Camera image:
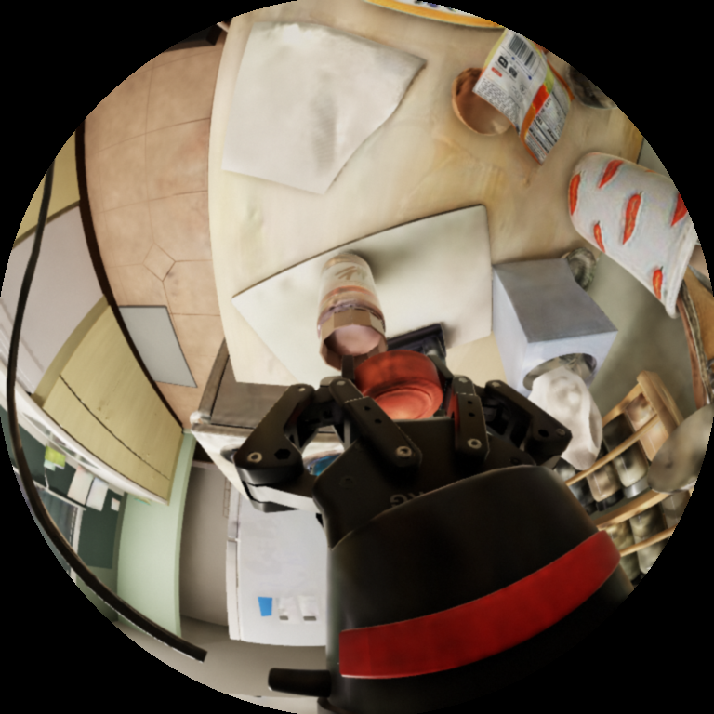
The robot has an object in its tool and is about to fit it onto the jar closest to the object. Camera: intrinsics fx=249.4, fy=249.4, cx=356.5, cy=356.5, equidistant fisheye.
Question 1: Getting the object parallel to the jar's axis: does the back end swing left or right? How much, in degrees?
2° right
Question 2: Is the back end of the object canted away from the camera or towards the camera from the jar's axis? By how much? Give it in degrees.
2° towards
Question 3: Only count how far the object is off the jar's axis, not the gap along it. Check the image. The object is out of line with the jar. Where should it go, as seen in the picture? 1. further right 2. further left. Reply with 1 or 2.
2
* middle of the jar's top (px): [353, 350]
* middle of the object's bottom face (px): [393, 381]
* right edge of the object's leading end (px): [436, 374]
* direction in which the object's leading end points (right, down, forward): [-0.05, -0.70, 0.71]
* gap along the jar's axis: 30.8 mm
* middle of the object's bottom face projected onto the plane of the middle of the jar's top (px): [385, 347]
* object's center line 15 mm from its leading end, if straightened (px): [398, 401]
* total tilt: 2°
